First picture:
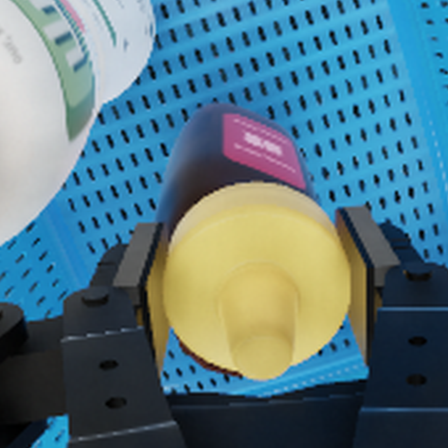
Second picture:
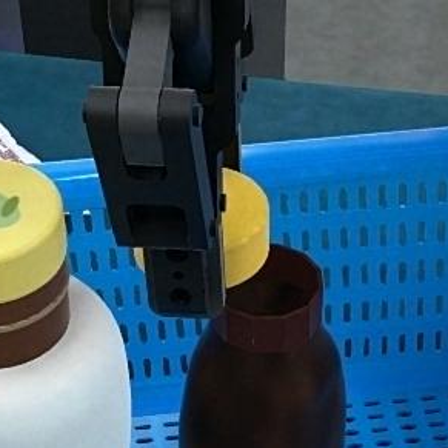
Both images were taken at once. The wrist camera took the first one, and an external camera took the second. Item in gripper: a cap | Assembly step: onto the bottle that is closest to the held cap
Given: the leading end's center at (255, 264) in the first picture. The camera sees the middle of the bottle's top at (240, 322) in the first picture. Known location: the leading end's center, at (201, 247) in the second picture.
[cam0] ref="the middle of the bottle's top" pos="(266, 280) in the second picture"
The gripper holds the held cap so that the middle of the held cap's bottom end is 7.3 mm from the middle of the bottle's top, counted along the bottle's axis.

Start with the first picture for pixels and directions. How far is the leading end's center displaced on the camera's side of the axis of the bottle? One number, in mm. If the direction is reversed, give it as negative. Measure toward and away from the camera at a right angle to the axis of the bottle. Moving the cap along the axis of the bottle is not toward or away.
20.3
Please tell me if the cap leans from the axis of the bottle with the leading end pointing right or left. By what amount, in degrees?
0.0°
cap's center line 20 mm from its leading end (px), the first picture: (258, 305)
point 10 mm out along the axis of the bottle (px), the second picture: (266, 255)
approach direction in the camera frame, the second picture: [0.00, 0.69, 0.72]
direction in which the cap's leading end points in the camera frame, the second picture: [0.02, 0.70, 0.72]
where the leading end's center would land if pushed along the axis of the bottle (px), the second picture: (201, 265)
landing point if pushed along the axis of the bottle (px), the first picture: (253, 250)
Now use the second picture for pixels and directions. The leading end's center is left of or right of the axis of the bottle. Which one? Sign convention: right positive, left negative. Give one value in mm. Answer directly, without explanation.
-19.6
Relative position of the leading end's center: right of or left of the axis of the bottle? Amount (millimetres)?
19.6 mm left
